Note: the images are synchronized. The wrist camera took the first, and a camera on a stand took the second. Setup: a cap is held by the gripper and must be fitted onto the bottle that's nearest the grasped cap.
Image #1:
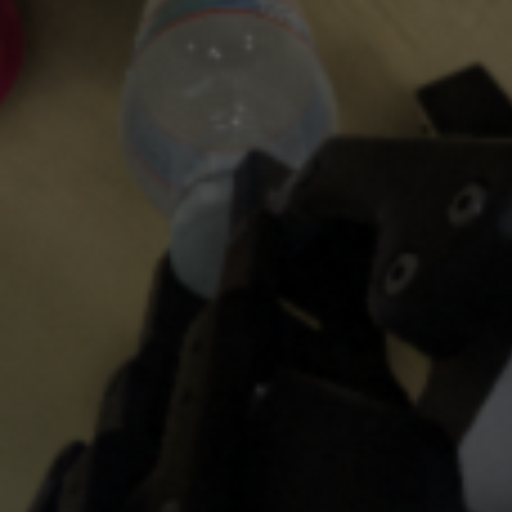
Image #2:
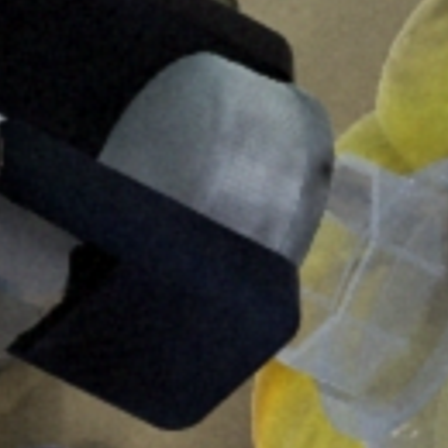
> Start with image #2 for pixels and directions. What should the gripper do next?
It's lined up and straight, so guide it straight on.

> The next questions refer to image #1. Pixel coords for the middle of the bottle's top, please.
[232, 206]

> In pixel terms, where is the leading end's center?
[232, 225]

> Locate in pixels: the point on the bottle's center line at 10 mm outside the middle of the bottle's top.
[233, 227]

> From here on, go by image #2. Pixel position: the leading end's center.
[249, 224]

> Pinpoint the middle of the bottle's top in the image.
[316, 257]

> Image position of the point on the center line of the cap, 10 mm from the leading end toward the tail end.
[168, 185]

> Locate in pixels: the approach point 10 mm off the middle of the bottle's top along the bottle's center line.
[234, 219]

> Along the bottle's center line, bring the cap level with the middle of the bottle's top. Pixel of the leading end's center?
[314, 253]

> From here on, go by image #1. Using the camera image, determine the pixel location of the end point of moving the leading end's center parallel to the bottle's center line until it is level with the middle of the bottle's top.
[231, 208]
